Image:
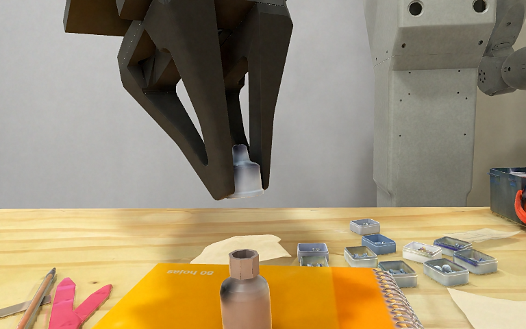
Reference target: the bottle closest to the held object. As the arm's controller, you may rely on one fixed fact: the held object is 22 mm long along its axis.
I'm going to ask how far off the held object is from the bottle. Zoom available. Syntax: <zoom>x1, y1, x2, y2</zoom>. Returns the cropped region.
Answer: <zoom>160, 130, 330, 300</zoom>
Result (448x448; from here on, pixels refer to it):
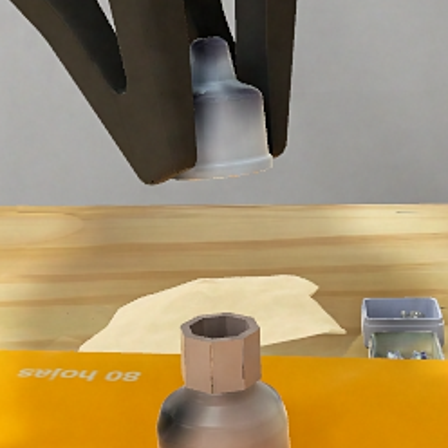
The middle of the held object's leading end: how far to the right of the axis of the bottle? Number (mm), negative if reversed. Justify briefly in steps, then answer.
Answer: Bottom at [221, 172], bottle at [219, 326]
Gap along the axis ≈ 23.0 mm
Pushed straight on, it lands at [226, 307]
Its miss has a component of 7.2 px right
Scale that way ≈ 6.17 px/mm
Offset = 7.2 / 6.17 = 1.2 mm
=> 1.2
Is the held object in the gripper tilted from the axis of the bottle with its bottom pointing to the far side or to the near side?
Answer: Near side
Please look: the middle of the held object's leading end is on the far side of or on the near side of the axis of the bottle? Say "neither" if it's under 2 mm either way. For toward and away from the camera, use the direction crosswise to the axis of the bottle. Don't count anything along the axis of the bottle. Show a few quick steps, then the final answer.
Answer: Bottom at [221, 172], bottle at [219, 326]
Gap along the axis ≈ 23.0 mm
Pushed straight on, it lands at [226, 307]
Its miss has a component of 18.7 px to the far side
Scale that way ≈ 2.19 px/mm
Offset = 18.7 / 2.19 = 8.5 mm
=> Far side
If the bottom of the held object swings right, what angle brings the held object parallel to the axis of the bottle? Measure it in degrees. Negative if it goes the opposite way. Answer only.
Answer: -4
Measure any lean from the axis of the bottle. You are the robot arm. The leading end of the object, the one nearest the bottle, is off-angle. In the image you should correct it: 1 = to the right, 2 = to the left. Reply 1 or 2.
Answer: 2
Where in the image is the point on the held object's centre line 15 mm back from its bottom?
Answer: [211, 81]
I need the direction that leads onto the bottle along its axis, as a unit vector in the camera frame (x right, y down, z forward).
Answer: [0.03, 0.99, 0.13]
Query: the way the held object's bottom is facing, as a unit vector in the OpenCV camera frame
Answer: [0.11, 0.99, 0.03]
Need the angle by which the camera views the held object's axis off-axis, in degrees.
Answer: 84°
